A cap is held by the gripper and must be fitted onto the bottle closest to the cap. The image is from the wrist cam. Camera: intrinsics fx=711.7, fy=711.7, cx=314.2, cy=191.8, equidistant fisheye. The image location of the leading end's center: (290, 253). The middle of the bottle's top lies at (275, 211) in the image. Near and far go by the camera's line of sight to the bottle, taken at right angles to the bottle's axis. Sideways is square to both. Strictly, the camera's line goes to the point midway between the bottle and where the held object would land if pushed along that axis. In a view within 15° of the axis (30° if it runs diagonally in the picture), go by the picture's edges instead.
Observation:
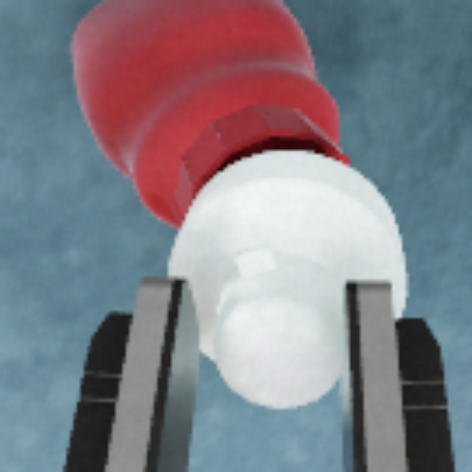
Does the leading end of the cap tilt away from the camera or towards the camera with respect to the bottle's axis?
Away

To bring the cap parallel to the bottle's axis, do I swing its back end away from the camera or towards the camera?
Away

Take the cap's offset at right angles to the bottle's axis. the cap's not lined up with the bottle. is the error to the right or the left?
to the left

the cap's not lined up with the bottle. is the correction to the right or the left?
to the right

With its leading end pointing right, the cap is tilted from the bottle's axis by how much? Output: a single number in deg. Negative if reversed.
16

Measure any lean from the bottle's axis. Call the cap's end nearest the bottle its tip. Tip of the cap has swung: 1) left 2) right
2

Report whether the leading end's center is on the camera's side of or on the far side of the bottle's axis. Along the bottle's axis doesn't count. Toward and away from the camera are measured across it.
Far side

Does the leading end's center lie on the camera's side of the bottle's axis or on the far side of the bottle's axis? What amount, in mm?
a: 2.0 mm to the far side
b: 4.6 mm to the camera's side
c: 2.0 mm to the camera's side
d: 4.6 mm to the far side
a

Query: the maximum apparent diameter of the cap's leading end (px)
218

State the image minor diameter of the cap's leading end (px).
193

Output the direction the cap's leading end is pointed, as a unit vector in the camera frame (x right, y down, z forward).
[0.02, -0.38, 0.92]

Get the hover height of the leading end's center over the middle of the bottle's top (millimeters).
11.6

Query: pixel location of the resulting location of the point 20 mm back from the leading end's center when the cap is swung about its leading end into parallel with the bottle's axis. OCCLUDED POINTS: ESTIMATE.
(328, 317)

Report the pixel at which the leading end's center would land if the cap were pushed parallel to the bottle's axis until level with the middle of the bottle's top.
(272, 222)

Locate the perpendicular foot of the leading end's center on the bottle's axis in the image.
(293, 242)
